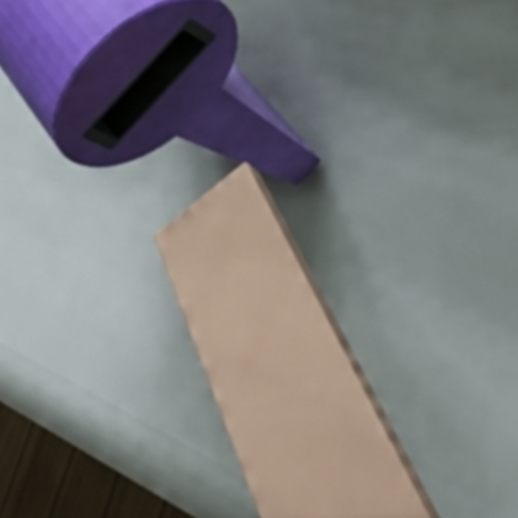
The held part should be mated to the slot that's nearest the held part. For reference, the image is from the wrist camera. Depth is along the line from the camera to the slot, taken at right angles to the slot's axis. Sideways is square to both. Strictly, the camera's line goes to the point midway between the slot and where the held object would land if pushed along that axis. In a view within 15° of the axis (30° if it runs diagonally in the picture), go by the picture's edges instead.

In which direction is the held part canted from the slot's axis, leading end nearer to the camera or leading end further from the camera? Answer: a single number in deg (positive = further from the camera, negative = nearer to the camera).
+21

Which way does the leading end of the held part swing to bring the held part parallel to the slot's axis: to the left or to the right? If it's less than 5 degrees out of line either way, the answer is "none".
left

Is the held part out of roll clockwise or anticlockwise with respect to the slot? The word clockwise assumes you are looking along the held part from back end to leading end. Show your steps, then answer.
Across its leading end, its midline runs from [160, 243] to [253, 168]
Matched to the slot, that would run from [163, 245] to [250, 165]
So it's rolled about 4° clockwise
=> clockwise

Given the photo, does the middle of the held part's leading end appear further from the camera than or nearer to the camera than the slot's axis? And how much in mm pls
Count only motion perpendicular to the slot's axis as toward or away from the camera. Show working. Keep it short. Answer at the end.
Leading end at [206, 206], slot at [149, 85]
Gap along the axis ≈ 29.2 mm
Pushed straight in, it lands at [120, 96]
Its miss has a component of 11.1 px nearer to the camera
Scale that way ≈ 2.79 px/mm
Offset = 11.1 / 2.79 = 4.0 mm
=> 4.0 mm nearer
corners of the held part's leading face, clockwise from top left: [152, 236], [245, 160], [261, 175], [169, 250]
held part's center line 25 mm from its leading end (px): [253, 308]
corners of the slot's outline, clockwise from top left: [183, 29], [206, 43], [117, 140], [92, 127]
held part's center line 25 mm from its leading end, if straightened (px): [294, 317]
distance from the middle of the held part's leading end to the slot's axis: 7.1 mm
